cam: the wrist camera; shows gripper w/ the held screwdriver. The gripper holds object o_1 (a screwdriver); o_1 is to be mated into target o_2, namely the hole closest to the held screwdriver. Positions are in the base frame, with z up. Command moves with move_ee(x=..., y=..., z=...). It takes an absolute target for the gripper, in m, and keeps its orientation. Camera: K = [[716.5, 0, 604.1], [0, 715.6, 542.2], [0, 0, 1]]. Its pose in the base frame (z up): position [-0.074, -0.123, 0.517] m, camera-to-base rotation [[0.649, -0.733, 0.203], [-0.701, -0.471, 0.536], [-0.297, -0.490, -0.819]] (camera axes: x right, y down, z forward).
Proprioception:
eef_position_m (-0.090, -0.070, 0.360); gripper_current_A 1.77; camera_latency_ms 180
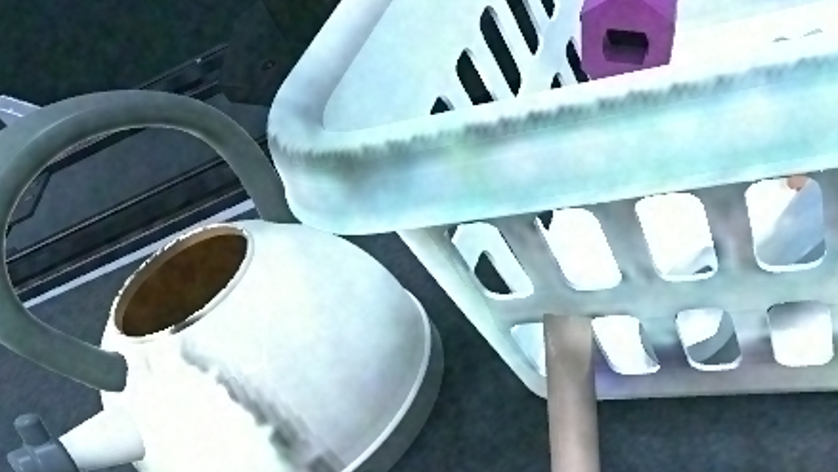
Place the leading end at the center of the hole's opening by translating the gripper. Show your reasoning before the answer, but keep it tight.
Now at (-0.090, -0.070, 0.360)
Move by (0.110, 0.077, 0.000)
x: -0.090 + 0.110 = 0.020
y: -0.070 + 0.077 = 0.007
z: 0.360 + 0.000 = 0.360
So: move_ee(x=0.020, y=0.007, z=0.360)
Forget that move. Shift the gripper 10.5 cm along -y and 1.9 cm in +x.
move_ee(x=-0.071, y=-0.175, z=0.360)
